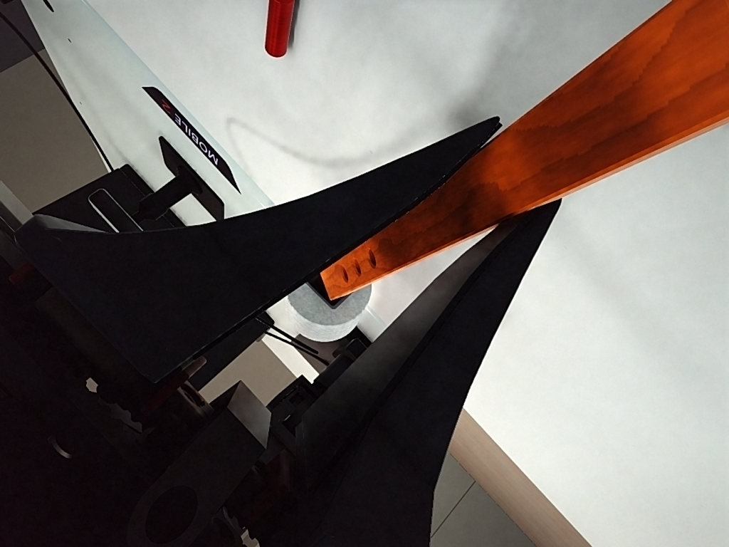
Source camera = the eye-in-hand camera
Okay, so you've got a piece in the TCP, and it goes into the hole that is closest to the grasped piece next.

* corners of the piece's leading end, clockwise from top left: (319, 272), (336, 266), (347, 294), (329, 300)

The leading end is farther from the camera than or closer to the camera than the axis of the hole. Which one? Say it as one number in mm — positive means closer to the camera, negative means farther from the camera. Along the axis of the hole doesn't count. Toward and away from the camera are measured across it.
2.0
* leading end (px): (333, 283)

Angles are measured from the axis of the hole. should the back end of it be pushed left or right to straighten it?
left
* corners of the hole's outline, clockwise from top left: (305, 279), (325, 261), (352, 288), (332, 306)

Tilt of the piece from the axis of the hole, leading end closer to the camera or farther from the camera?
farther
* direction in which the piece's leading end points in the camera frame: [-0.28, 0.15, 0.95]

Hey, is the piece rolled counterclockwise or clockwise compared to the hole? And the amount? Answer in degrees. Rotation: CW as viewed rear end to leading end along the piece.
23 degrees clockwise
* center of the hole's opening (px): (328, 284)
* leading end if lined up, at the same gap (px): (330, 278)

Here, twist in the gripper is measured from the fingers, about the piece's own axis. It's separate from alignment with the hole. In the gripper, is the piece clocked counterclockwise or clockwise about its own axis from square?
clockwise
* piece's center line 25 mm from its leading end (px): (345, 276)
